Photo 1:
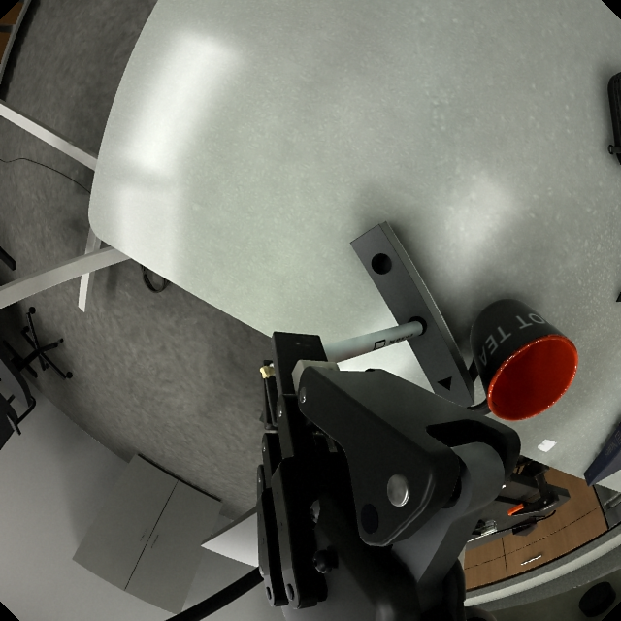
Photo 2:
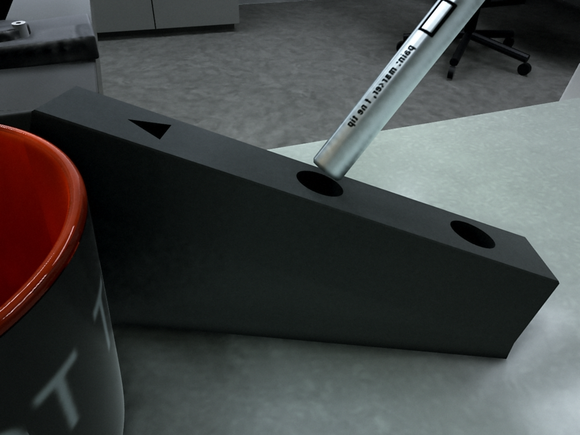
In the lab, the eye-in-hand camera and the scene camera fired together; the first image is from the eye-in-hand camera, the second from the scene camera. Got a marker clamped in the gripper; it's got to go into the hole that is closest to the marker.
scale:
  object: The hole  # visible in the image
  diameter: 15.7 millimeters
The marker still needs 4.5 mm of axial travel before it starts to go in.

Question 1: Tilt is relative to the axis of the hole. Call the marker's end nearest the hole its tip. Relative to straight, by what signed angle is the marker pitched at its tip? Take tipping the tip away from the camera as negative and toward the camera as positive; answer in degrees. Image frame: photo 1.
-2.2°
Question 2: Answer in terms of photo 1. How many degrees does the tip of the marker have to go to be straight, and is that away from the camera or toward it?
2.2°, toward the camera
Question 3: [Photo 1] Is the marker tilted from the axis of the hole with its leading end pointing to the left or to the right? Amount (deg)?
23.3 degrees right
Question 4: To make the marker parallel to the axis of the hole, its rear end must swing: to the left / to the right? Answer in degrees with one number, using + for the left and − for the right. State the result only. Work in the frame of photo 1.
-23.3
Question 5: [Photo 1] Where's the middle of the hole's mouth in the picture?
[416, 326]
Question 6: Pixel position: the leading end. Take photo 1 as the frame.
[416, 328]
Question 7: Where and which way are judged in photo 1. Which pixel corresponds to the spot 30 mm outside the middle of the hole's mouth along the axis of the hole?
[410, 342]
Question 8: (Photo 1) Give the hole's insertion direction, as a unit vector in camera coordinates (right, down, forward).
[0.47, -0.31, 0.83]
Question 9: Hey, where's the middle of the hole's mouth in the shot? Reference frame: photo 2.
[320, 183]
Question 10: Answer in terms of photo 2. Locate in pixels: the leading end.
[325, 171]
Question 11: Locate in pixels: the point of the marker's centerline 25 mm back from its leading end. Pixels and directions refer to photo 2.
[377, 105]
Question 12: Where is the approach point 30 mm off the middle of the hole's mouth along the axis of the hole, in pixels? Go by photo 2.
[357, 92]
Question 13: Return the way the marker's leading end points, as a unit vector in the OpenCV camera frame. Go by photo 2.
[-0.61, 0.77, 0.18]
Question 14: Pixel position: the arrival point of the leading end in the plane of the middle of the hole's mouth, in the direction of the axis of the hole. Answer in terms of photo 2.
[319, 184]
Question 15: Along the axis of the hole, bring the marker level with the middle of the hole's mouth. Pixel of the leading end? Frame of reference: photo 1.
[417, 325]
